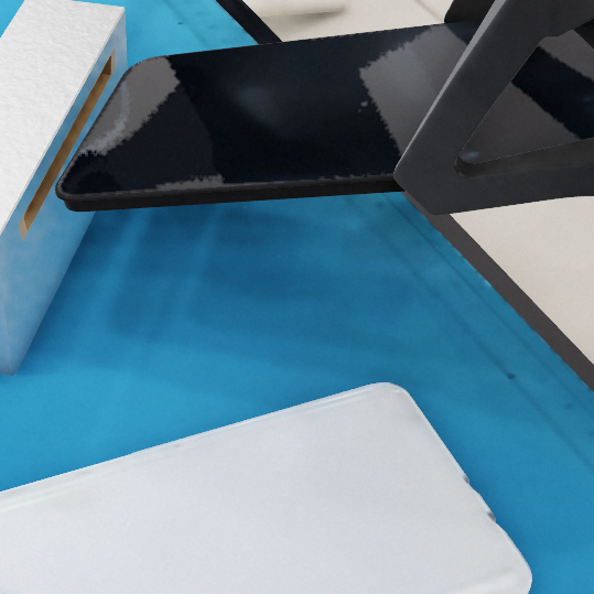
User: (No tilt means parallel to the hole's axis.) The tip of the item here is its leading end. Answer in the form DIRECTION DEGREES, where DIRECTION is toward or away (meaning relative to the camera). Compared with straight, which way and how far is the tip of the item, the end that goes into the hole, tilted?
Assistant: away 10
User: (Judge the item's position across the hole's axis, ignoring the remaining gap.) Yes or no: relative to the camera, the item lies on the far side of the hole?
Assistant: No
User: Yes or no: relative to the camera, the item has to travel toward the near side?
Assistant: No
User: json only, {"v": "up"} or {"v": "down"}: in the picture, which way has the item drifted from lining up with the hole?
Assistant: {"v": "up"}
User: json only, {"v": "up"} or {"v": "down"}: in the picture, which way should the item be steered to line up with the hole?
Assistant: {"v": "down"}
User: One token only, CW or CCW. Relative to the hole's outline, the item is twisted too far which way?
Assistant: CW
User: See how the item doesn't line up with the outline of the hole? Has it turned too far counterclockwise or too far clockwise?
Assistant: clockwise
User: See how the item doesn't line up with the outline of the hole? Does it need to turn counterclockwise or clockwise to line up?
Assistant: counterclockwise
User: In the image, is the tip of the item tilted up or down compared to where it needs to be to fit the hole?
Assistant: down
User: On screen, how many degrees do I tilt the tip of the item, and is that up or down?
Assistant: 12°, up
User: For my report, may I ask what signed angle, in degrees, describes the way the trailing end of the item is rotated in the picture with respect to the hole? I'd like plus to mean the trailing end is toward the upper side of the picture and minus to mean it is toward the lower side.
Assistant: +12°
